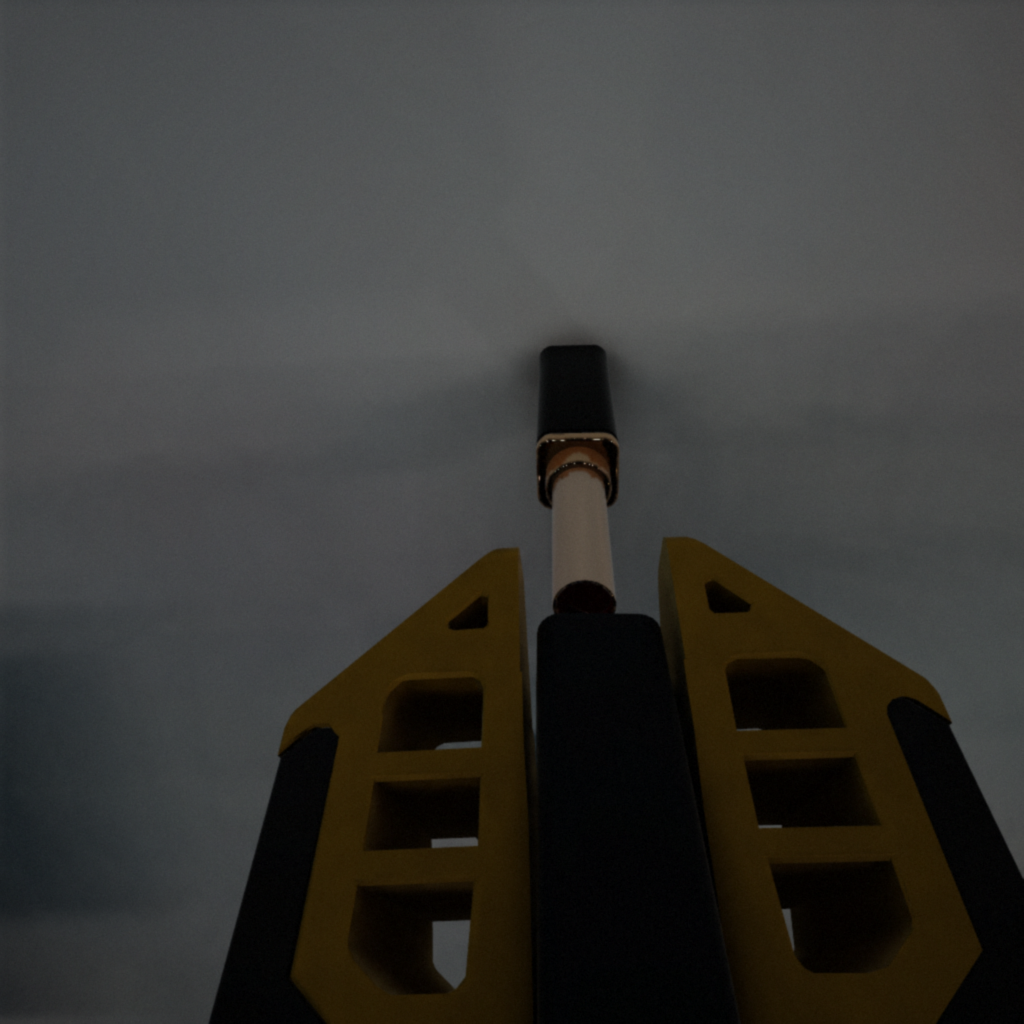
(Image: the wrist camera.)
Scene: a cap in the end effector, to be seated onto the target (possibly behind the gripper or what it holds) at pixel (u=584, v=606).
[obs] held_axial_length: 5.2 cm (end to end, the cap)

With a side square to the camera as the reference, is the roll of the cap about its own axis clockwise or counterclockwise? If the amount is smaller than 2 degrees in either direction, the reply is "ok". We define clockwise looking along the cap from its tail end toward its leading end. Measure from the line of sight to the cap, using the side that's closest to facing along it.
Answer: clockwise
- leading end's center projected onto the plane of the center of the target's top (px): [591, 570]

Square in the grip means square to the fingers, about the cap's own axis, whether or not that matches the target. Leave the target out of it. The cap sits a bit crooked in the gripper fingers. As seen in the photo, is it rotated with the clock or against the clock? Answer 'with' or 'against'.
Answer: with

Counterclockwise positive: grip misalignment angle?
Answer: -4°

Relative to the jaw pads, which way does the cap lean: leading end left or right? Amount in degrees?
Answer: 0 degrees

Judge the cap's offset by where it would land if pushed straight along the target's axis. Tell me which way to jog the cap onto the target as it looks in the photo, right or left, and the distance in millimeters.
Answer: Left, 1.3 millimeters

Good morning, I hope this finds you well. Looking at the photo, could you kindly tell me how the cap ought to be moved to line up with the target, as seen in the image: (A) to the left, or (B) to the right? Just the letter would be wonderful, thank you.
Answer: A
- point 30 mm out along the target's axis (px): [592, 765]

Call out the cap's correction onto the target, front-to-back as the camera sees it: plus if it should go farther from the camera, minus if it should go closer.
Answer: +6.2 mm

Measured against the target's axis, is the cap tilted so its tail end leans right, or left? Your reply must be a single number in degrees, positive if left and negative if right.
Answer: -1

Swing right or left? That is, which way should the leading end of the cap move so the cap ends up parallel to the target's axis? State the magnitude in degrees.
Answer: right, 1 degree
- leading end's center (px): [597, 663]

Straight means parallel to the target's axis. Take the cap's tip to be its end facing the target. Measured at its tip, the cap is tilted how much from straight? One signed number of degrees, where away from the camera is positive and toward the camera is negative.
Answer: +2°
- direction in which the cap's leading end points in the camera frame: [0.02, -0.49, 0.87]
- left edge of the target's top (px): [551, 607]
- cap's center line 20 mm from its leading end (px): [609, 786]
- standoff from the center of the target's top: 19.4 mm
